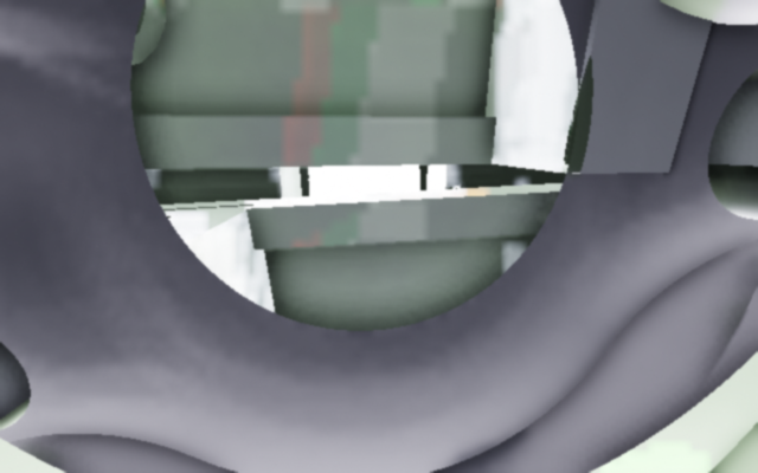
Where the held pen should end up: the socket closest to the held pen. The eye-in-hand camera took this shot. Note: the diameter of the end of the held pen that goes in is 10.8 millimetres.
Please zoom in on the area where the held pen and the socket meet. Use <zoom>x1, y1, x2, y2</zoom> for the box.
<zoom>310, 110, 430, 230</zoom>
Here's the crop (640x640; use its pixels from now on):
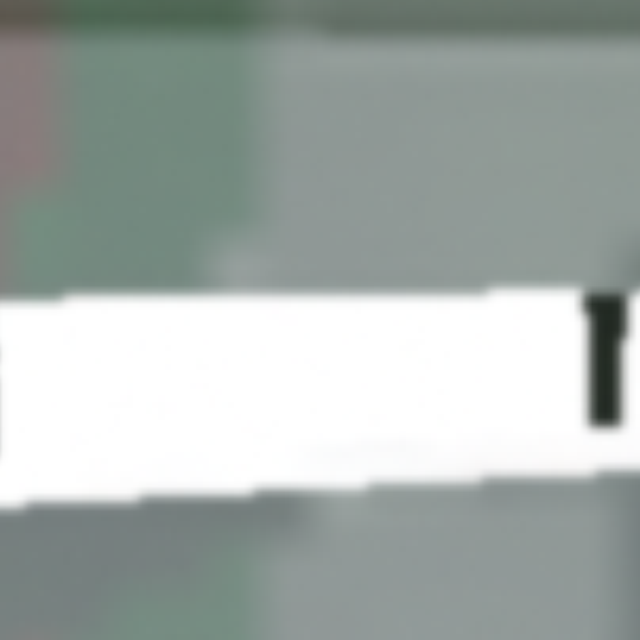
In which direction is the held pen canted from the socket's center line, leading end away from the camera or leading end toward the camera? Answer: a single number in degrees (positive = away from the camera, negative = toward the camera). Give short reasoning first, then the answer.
Leading end at (275, 301)
10 mm back along its center line: (280, 393)
If it were straight, that would be at (278, 381)
The difference has a component of 12.4 px away from the camera
At about 8.19 px/mm, that's 12.4 / 8.19 = 1.5 mm
Its tail end leans asin(1.5 / 10) = 9° that way, so its leading end points toward the camera
=> -9
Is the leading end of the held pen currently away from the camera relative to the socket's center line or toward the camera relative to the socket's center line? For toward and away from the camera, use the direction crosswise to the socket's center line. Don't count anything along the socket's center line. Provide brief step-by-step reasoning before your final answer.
Leading end at (275, 301), socket at (376, 299)
Gap along the axis ≈ 4.1 mm
Pushed straight in, it lands at (273, 270)
Its miss has a component of 36.1 px toward the camera
Scale that way ≈ 8.24 px/mm
Offset = 36.1 / 8.24 = 4.4 mm
=> Toward
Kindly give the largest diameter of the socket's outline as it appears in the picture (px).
124 px
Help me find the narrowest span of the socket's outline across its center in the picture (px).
93 px
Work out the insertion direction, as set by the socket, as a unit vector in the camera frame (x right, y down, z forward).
[-0.06, -0.83, 0.56]
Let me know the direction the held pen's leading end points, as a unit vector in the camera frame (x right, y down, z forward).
[-0.07, -0.90, 0.42]
